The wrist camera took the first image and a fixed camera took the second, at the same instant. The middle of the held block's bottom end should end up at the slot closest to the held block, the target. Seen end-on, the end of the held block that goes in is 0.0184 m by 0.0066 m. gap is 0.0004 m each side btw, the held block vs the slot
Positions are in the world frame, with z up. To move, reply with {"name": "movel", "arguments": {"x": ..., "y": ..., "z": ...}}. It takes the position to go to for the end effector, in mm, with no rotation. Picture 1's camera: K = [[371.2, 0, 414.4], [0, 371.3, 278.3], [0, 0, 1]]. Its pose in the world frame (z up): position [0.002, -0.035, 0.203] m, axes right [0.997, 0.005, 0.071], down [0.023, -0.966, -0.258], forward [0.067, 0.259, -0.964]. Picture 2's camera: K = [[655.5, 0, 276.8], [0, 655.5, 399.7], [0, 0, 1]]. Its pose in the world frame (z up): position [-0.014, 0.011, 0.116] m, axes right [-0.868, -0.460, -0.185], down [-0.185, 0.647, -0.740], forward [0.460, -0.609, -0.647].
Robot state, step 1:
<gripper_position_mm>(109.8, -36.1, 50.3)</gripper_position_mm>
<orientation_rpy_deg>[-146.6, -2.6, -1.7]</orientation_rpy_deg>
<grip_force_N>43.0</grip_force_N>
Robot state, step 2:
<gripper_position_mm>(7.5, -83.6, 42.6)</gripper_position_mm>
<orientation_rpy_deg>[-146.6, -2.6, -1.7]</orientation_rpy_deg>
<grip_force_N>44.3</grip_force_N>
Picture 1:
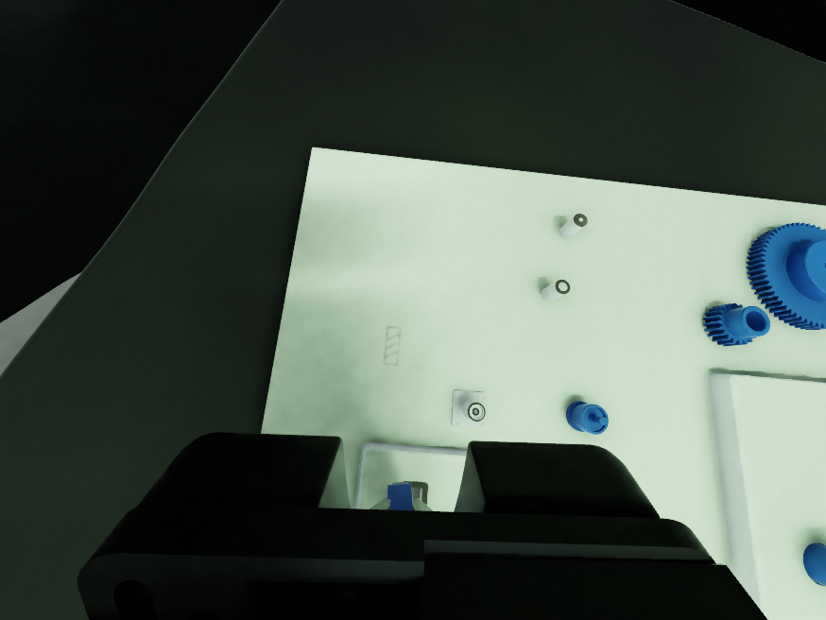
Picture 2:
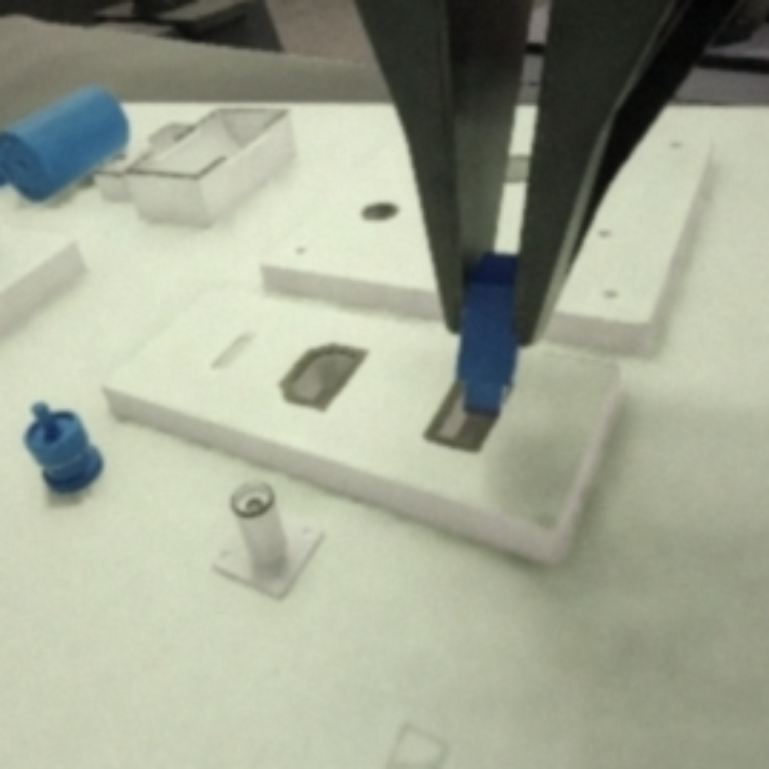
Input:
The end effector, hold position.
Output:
{"name": "movel", "arguments": {"x": 7.5, "y": -83.6, "z": 42.6}}
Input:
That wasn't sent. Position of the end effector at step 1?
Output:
(109.8, -36.1, 50.3)
